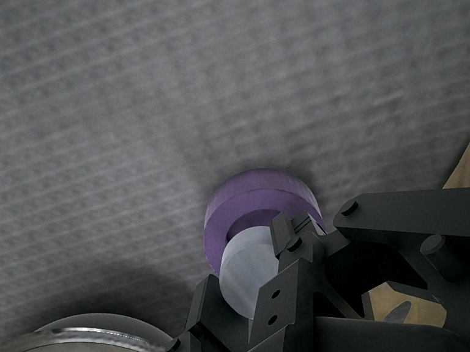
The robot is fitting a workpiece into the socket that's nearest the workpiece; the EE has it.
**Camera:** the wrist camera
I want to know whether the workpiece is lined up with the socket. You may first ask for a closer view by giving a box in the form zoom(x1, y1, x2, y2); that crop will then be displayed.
zoom(160, 150, 330, 320)
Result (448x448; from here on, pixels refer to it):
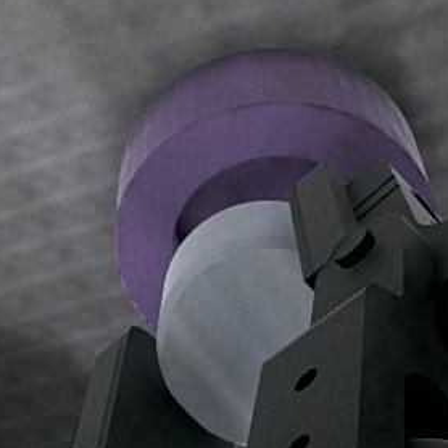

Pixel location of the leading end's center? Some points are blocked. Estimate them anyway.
[268, 301]

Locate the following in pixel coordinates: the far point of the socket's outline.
[284, 329]

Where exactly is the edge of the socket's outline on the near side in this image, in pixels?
[267, 156]

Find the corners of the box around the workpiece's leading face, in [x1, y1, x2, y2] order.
[163, 200, 375, 398]

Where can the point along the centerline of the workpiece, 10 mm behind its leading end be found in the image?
[270, 328]

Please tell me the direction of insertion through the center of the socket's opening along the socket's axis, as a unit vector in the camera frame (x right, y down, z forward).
[0.00, -0.44, 0.90]

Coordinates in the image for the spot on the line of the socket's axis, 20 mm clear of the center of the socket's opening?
[284, 320]

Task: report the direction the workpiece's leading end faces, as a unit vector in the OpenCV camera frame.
[0.04, -0.20, 0.98]

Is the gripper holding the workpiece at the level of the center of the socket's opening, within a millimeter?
No

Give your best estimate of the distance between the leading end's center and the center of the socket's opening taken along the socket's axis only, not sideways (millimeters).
23

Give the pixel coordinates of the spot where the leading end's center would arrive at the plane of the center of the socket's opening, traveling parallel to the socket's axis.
[260, 216]

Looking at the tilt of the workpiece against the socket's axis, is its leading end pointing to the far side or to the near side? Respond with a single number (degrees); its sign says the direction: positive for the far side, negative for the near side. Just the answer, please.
+14.3

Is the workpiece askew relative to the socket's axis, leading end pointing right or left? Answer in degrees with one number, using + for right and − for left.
+0.8

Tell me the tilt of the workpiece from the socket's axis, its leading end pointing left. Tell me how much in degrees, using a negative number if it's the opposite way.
-0.8

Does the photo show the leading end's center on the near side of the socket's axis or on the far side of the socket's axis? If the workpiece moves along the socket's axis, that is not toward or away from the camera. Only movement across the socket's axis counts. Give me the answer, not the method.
Near side
